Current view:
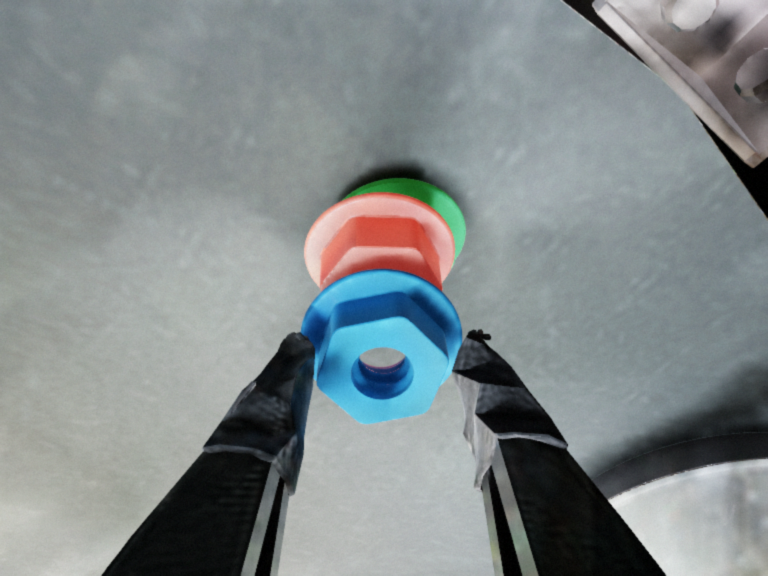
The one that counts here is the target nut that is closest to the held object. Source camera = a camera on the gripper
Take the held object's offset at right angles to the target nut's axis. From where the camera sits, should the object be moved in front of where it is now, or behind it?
in front
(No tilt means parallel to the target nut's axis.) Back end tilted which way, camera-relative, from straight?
Toward the camera.
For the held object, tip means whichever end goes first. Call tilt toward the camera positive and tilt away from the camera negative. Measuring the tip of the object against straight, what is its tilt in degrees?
-17°
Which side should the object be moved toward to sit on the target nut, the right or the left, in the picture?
right
